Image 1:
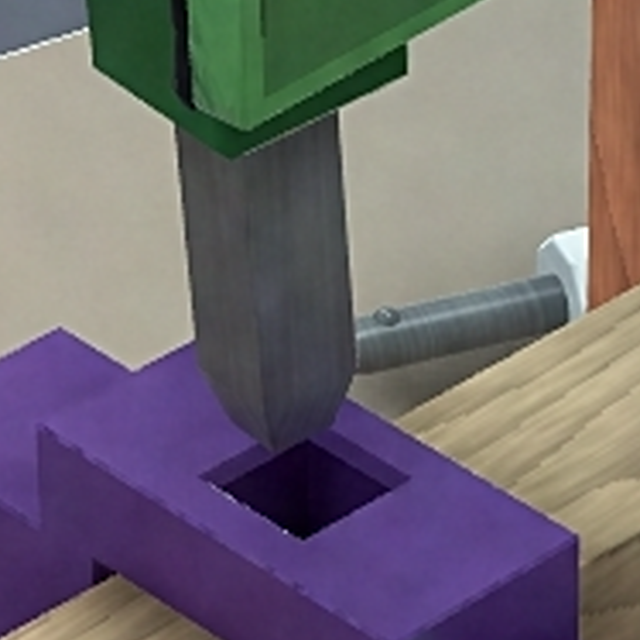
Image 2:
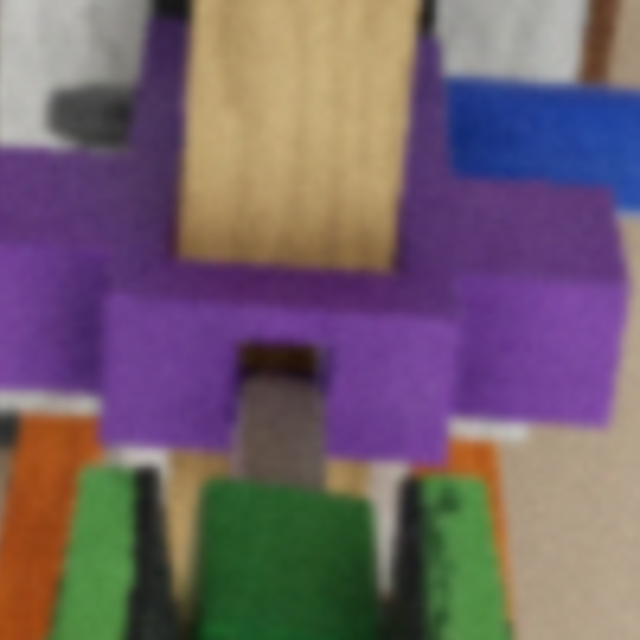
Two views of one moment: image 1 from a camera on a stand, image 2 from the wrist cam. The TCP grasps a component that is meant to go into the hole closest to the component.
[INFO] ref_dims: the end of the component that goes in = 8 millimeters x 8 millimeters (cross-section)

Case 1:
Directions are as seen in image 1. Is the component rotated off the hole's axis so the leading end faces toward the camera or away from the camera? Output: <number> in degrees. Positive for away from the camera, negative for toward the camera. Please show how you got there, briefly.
If it were straight, the component would be seen about 55° from end-on
It's seen about 53° from end-on
Its tail end leans 55 - 53 = 2° toward the camera, so its leading end points away from the camera
So: +2

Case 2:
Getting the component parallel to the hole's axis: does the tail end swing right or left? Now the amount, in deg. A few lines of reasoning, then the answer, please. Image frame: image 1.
Leading end at (282, 425)
20 mm back along its center line: (261, 182)
If it were straight, that would be at (277, 176)
The difference has a component of 16.2 px left
At about 15.16 px/mm, that's 16.2 / 15.16 = 1.1 mm
Its tail end leans asin(1.1 / 20) = 3° that way, so its leading end points right
So: right, 3 degrees

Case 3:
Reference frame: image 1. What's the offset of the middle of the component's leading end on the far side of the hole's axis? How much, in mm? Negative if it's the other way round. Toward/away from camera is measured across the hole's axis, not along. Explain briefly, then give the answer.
Image 1: leading end at (282, 425), hole at (305, 477)
Image 2: leading end at (277, 396), hole at (278, 384)
Let g be the gap along the axis, d the offset away from image 1's camera, and s the offset to the right in image 1
s ≈ -1.5 mm
In image 1 it looks 3.6 mm out along the axis: 0.81 g + 0.58 d = 3.6
In image 2 it looks -0.1 mm across the axis (right is positive): 0.72 d - 0.7 s = -0.1
Solving: g = 5.6 mm, d = -1.6 mm
So: -1.6

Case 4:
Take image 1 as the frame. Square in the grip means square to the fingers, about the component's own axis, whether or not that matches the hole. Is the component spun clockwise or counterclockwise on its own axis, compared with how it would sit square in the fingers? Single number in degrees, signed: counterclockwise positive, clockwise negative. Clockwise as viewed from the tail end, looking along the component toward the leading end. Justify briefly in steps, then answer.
Across its leading end, its midline runs from (248, 443) to (317, 407)
Square in the fingers, that would run from (251, 445) to (313, 405)
So it's rolled about 7° clockwise
So: -7

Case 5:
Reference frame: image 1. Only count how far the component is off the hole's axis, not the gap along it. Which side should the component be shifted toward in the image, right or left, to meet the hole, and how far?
Right, 1.5 mm

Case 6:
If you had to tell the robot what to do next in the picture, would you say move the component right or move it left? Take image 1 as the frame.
I'd say move it right.
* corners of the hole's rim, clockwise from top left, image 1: (209, 477), (307, 422), (401, 478), (302, 534)
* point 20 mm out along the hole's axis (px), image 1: (301, 233)
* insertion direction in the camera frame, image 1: [-0.02, 0.82, 0.58]
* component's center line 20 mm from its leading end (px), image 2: (276, 505)
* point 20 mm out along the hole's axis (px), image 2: (273, 499)
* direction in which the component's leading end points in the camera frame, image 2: [-0.05, -0.46, 0.89]
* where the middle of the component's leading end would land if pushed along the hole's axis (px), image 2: (278, 367)
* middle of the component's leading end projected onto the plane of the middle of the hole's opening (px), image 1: (284, 491)
